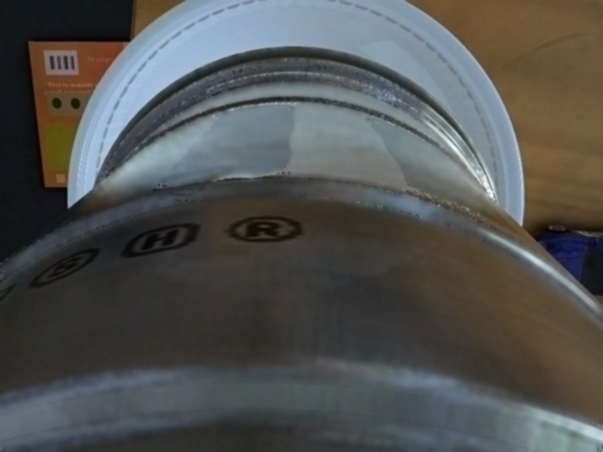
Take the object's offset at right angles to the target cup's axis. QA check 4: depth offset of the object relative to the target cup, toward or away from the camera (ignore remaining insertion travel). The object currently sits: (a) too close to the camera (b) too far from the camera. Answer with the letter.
b
